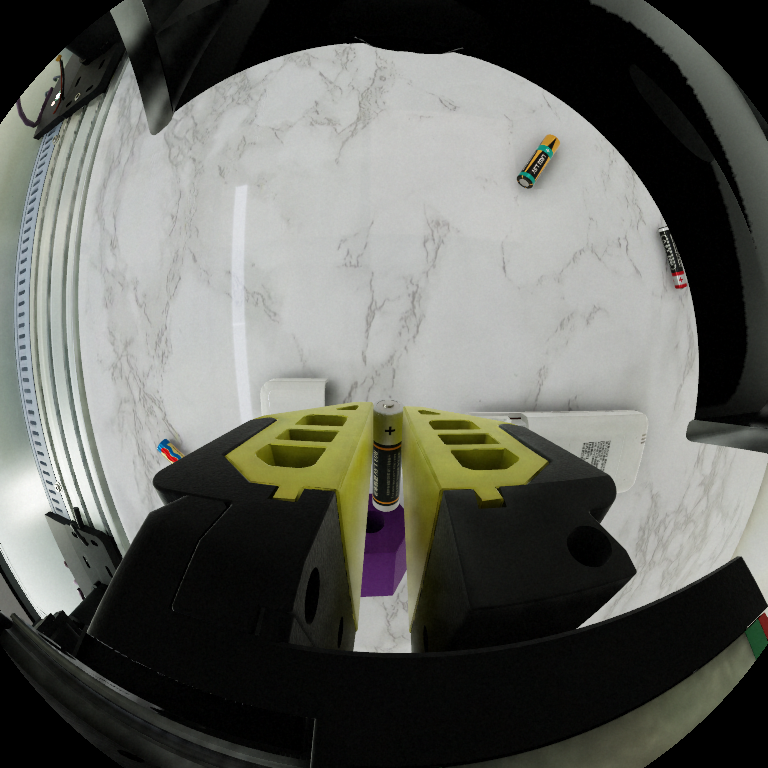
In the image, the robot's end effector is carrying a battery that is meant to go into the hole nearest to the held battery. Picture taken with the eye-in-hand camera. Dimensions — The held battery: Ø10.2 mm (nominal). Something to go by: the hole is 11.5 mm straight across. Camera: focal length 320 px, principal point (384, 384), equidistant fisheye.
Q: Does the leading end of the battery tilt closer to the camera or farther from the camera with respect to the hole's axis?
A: closer
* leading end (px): (385, 503)
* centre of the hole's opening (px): (370, 521)
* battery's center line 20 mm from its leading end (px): (386, 464)
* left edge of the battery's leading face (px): (372, 503)
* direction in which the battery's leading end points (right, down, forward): [-0.02, 0.90, 0.44]
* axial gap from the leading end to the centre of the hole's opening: 12.1 mm
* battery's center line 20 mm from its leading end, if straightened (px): (386, 467)
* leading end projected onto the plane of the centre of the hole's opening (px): (385, 520)
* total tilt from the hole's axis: 5.2°
